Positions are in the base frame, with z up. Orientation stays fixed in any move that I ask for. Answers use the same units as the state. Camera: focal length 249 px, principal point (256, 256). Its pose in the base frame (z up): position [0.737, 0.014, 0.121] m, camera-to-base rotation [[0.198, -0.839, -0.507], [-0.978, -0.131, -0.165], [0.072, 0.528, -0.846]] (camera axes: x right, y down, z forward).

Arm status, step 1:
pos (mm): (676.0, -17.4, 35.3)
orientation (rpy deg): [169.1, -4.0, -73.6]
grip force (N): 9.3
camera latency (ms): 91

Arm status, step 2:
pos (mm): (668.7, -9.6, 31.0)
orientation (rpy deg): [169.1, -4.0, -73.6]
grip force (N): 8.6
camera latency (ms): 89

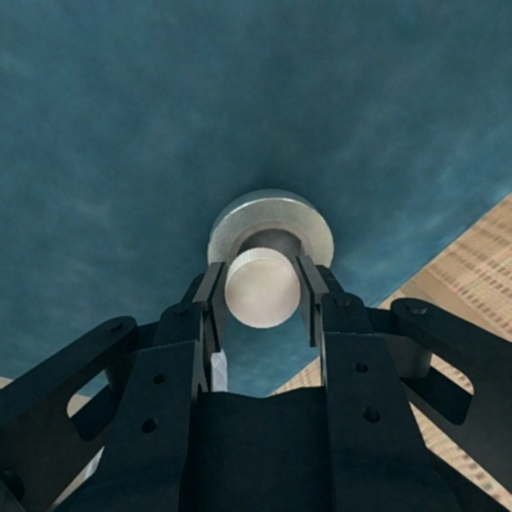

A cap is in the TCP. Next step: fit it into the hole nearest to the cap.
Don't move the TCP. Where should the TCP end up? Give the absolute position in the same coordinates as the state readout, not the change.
(668.7, -9.6, 31.0)

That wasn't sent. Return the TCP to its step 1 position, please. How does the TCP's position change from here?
(7.3, -7.8, 4.3)
